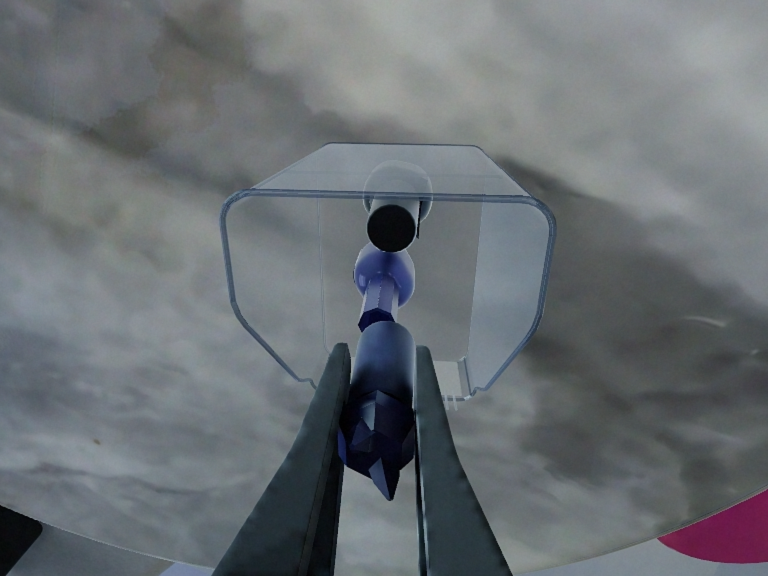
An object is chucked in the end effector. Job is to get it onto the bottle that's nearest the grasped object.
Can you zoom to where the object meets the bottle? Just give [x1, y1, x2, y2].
[270, 240, 530, 500]
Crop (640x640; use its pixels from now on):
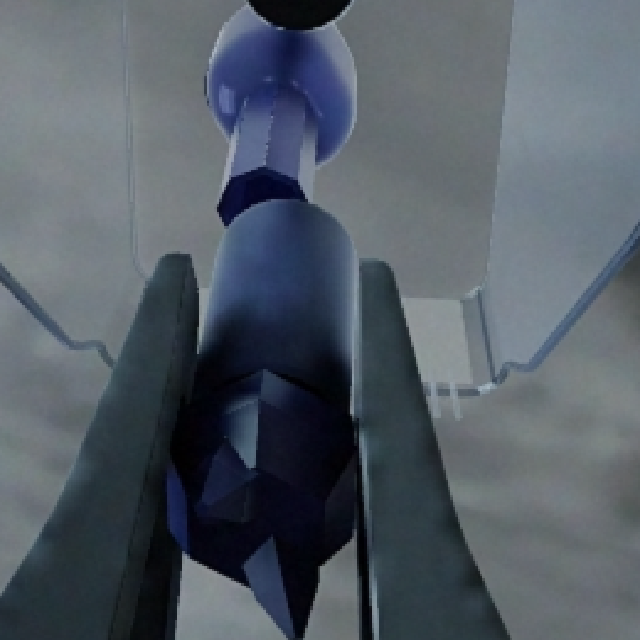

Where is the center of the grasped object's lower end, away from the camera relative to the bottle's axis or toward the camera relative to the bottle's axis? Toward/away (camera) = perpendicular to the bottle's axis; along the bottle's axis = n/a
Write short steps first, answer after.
Leading end at [287, 261], bottle at [263, 210]
Gap along the axis ≈ 23.5 mm
Pushed straight on, it lands at [296, 188]
Its miss has a component of 26.3 px toward the camera
Scale that way ≈ 5.32 px/mm
Offset = 26.3 / 5.32 = 4.9 mm
So: Toward

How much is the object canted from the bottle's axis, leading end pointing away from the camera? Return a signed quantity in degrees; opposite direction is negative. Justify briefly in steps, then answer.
If it were straight, the object would be seen about 31° from end-on
It's seen about 29° from end-on
Its tail end leans 31 - 29 = 2° toward the camera, so its leading end points away from the camera
So: +2

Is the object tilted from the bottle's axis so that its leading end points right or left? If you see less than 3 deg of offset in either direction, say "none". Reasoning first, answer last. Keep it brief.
Leading end at [287, 261]
50 mm back along its center line: [259, 496]
If it were straight, that would be at [256, 505]
The difference has a component of 1.4 px right
At about 9.54 px/mm, that's 1.4 / 9.54 = 0.1 mm
Its tail end leans asin(0.1 / 50) = 0° that way
So: none

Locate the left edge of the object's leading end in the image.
[217, 250]

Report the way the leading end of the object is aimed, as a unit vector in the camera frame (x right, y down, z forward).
[0.06, -0.37, 0.93]

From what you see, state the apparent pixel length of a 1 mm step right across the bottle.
6.0

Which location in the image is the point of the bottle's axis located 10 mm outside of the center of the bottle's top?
[258, 239]

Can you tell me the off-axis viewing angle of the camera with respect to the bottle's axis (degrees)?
29 deg

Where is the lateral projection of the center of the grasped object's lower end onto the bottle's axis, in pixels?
[250, 284]

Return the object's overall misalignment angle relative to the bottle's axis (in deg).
1 deg
